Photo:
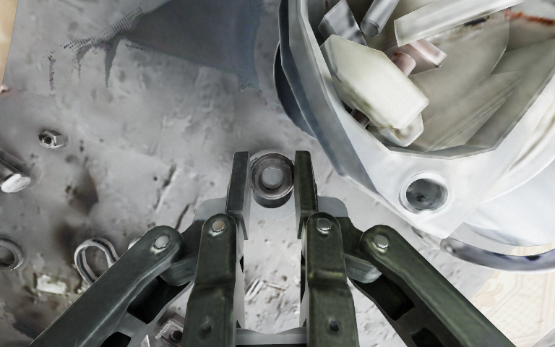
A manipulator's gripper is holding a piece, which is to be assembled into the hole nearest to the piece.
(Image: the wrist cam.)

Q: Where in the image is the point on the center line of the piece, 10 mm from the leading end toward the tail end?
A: (272, 178)
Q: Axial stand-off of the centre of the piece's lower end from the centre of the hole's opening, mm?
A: 12.2 mm
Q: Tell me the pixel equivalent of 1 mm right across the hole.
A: 1.6
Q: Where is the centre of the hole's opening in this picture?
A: (272, 189)
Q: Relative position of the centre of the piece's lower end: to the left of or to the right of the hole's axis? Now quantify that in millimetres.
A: 0.3 mm right
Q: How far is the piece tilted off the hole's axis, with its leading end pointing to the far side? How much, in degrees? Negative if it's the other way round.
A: 4.7
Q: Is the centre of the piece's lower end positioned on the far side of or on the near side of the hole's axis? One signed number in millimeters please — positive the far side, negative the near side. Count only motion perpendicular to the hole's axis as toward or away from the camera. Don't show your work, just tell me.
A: -12.7
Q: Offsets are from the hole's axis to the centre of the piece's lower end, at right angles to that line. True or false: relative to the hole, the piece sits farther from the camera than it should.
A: False
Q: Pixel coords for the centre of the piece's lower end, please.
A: (272, 174)
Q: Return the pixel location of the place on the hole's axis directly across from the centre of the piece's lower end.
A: (272, 196)
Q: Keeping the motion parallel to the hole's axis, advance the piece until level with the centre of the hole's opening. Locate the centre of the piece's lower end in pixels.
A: (272, 169)
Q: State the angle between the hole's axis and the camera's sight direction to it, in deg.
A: 19.1
